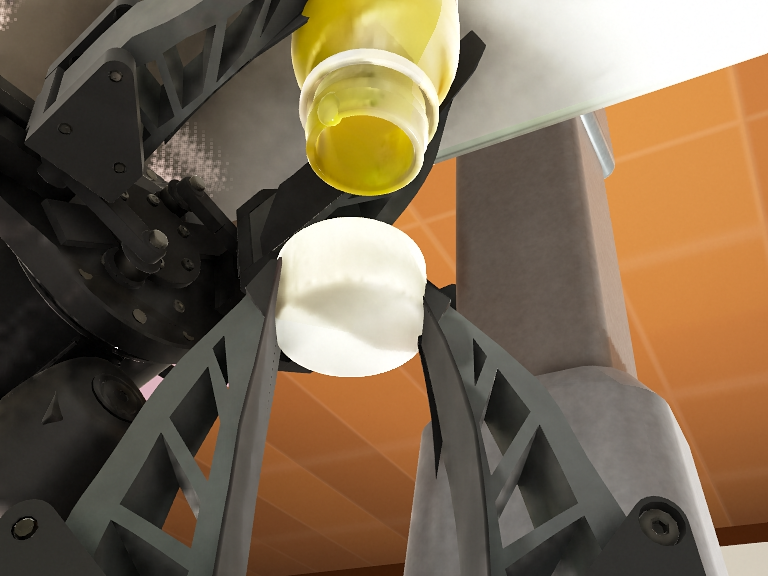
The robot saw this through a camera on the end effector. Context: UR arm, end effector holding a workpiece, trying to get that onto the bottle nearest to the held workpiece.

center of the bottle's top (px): (361, 154)
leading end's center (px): (351, 271)
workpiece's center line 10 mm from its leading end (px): (351, 307)
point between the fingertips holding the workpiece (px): (351, 269)
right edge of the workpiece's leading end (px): (424, 275)
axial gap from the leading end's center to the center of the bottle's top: 23.7 mm
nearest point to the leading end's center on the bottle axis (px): (353, 237)
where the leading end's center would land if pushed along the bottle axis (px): (359, 190)
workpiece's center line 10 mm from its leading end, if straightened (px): (347, 310)
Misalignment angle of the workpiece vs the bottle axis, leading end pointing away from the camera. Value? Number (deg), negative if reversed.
6
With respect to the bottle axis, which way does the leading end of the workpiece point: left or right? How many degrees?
4° left
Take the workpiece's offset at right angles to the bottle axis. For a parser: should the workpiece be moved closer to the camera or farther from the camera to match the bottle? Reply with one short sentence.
It should be moved closer to the camera.
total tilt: 8°
